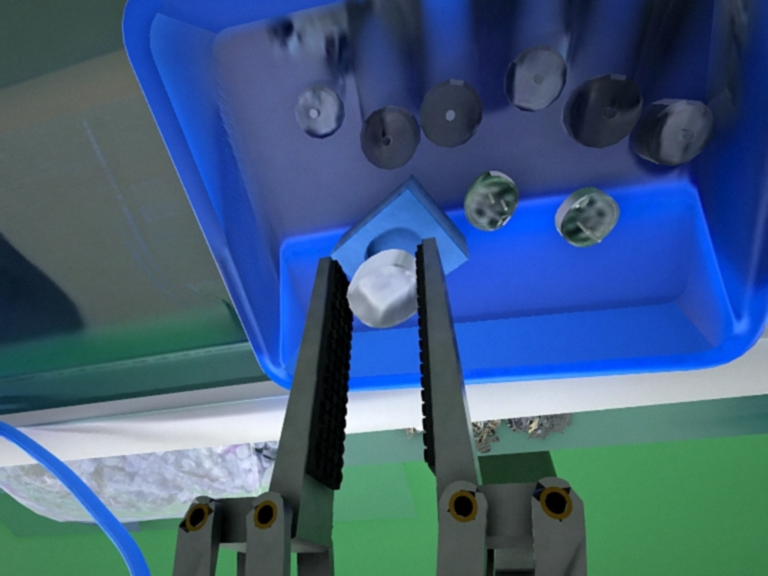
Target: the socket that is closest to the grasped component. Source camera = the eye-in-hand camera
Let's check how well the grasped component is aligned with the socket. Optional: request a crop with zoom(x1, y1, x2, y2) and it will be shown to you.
zoom(260, 140, 450, 330)
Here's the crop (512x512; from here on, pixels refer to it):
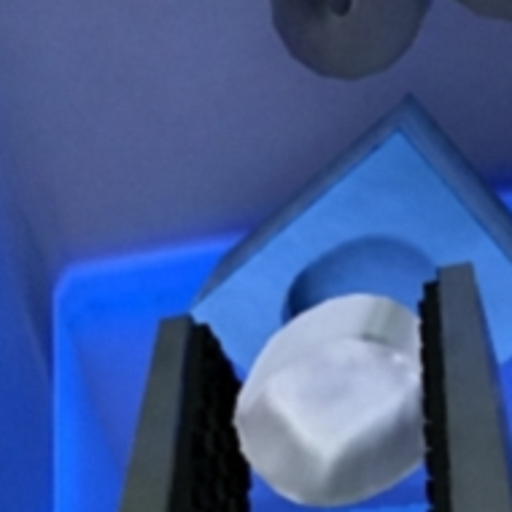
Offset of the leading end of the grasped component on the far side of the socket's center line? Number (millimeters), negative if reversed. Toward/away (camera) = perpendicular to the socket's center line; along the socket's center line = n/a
-4.6
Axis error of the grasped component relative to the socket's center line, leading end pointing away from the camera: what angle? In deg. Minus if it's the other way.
0
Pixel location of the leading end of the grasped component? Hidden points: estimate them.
(349, 378)
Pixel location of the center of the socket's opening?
(365, 313)
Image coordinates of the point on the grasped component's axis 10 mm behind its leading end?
(340, 409)
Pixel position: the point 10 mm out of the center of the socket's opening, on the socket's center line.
(359, 334)
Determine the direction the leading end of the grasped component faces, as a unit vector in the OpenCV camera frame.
[0.13, -0.43, 0.89]
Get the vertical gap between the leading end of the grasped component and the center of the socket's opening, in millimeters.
37.7
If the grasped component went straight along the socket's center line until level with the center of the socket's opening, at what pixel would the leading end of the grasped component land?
(372, 289)
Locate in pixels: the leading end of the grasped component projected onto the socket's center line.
(341, 406)
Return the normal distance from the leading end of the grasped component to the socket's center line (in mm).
4.6
